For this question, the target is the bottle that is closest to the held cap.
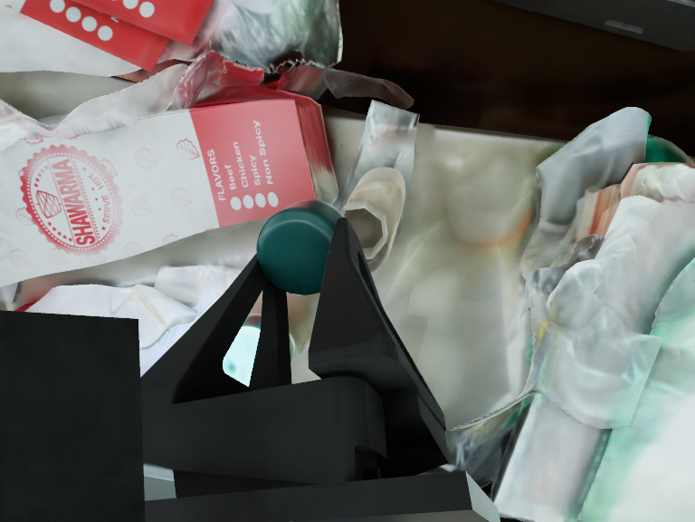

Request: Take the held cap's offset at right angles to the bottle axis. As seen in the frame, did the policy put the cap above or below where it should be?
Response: Above
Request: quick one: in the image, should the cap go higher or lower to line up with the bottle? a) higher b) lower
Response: b
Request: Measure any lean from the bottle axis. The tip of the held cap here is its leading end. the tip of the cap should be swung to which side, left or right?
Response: left
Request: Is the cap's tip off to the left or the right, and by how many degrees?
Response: The right, 3°
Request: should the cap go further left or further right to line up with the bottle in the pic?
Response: further right
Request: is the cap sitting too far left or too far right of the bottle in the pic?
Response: too far left
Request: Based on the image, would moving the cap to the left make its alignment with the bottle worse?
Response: Yes
